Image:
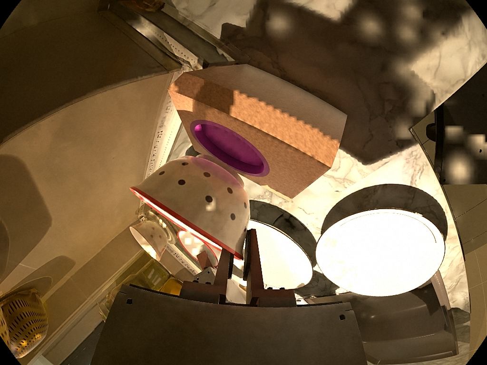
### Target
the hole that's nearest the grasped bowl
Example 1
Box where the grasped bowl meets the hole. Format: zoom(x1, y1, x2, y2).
zoom(160, 70, 340, 250)
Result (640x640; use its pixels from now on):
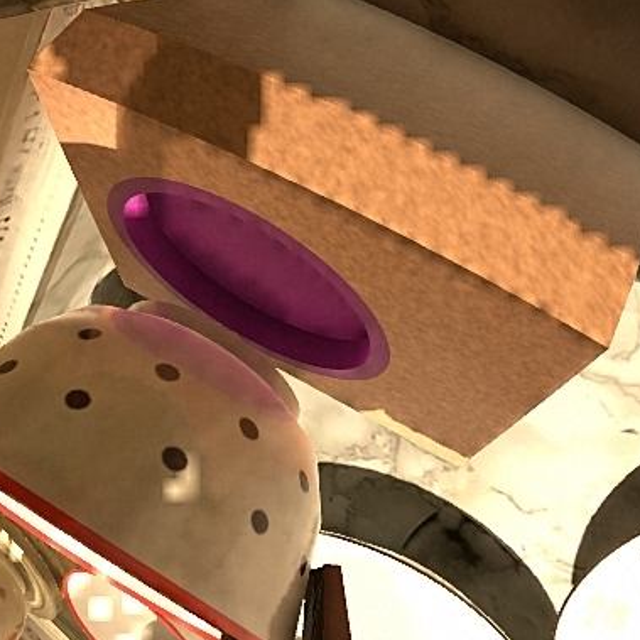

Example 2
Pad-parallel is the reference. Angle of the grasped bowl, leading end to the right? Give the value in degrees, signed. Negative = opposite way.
23

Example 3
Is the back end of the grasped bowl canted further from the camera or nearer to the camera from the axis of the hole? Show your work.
If it were straight, the grasped bowl would be seen about 77° from end-on
It's seen about 69° from end-on
Its back end leans 77 - 69 = 8° nearer to the camera, so its leading end points further from the camera
So: nearer

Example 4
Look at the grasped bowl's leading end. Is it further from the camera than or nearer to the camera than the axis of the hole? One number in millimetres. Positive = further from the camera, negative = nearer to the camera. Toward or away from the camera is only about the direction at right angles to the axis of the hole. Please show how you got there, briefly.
Leading end at (210, 368), hole at (242, 288)
Gap along the axis ≈ 21.2 mm
Pushed straight in, it lands at (251, 304)
Its miss has a component of 8.3 px further from the camera
Scale that way ≈ 1.24 px/mm
Offset = 8.3 / 1.24 = 6.7 mm
So: 6.7

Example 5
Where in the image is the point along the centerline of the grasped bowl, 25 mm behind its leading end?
(160, 444)

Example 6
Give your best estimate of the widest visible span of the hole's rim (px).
286

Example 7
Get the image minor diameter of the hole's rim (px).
100

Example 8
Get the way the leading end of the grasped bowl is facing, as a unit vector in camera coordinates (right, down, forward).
[0.47, -0.80, 0.38]

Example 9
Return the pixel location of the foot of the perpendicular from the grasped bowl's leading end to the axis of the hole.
(200, 354)
